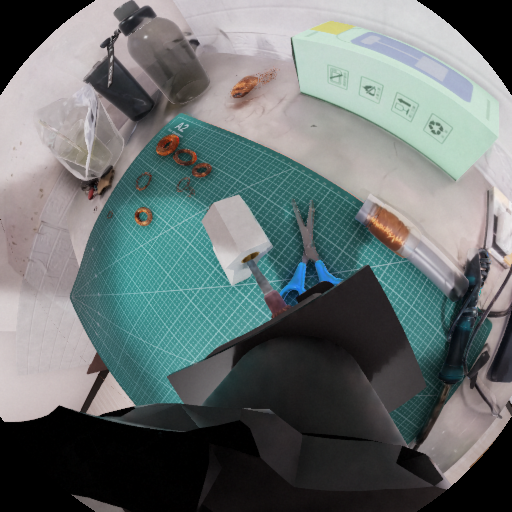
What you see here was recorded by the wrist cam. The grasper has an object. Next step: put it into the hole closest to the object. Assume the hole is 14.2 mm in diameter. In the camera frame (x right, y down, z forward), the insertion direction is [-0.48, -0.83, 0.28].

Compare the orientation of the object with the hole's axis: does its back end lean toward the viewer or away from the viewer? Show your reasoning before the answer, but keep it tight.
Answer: If it were straight, the object would be seen about 74° from end-on
It's seen about 82° from end-on
Its back end leans 82 - 74 = 8° away from the viewer, so its leading end points toward the viewer
Final answer: away
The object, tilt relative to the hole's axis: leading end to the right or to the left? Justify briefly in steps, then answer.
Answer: Leading end at (249, 260)
30 mm back along its center line: (269, 292)
If it were straight, that would be at (267, 293)
The difference has a component of 1.3 px to the right
At about 1.28 px/mm, that's 1.3 / 1.28 = 1.0 mm
Its back end leans asin(1.0 / 30) = 2° that way, so its leading end points to the left
Final answer: left
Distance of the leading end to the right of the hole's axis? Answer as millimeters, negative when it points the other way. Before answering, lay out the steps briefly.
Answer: Leading end at (249, 260), hole at (250, 257)
Gap along the axis ≈ 1.9 mm
Pushed straight in, it lands at (248, 258)
Its miss has a component of 2.5 px to the left
Scale that way ≈ 1.24 px/mm
Offset = 2.5 / 1.24 = 2.0 mm
Final answer: -2.0
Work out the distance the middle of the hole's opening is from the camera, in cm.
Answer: 16.7 cm
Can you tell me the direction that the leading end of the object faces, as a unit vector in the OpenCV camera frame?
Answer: [-0.52, -0.84, 0.15]
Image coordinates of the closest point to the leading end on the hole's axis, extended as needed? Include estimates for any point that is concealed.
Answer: (251, 259)
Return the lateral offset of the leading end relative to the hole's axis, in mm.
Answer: 2.1
